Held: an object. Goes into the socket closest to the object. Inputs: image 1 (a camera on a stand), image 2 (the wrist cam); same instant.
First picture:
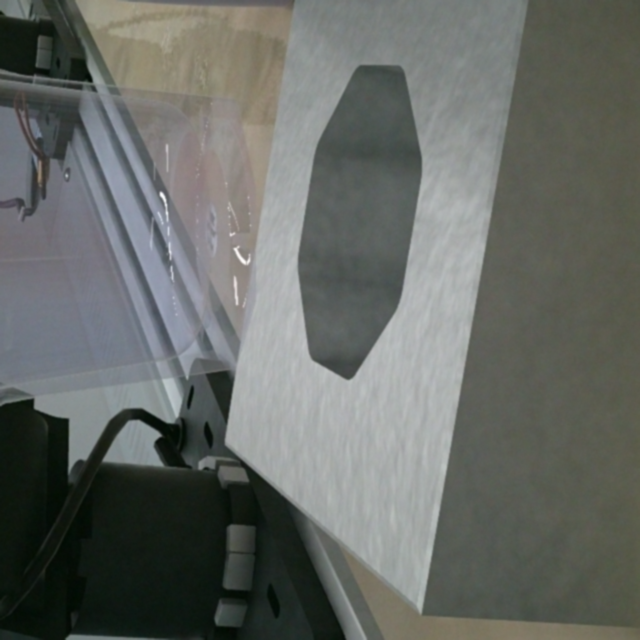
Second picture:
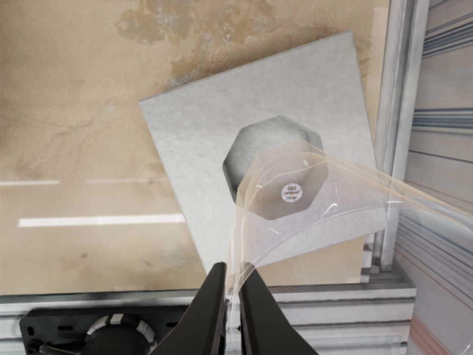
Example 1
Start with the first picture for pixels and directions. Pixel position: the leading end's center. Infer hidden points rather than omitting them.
x=225, y=230
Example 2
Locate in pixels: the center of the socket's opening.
x=354, y=219
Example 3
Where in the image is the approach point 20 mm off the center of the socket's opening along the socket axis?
x=273, y=207
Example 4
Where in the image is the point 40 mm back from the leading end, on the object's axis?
x=48, y=233
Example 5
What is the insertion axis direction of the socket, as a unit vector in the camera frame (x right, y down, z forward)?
[0.93, 0.12, 0.34]
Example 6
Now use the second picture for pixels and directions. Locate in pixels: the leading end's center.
x=290, y=190
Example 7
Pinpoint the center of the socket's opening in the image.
x=275, y=170
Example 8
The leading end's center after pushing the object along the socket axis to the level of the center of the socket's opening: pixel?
x=280, y=178
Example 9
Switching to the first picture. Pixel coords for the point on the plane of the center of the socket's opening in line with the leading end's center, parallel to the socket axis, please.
x=351, y=248
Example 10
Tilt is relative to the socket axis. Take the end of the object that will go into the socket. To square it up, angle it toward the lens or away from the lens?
Away from the lens
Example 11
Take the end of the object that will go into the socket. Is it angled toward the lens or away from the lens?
Toward the lens
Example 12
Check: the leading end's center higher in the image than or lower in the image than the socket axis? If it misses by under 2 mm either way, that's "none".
Lower
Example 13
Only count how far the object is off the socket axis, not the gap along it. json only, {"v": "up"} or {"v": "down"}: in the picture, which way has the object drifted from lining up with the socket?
{"v": "down"}
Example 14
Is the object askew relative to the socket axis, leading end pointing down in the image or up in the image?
Up
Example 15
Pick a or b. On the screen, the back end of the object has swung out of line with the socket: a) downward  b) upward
a
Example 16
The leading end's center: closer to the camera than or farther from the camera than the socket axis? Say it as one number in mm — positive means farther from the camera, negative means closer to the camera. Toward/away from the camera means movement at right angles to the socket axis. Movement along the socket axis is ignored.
-1
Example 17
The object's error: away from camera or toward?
Toward the camera.
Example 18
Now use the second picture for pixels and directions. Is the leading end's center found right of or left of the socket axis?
Right
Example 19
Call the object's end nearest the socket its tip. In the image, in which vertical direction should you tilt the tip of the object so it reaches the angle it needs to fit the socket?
Down
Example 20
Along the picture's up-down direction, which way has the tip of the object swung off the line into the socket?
Upward
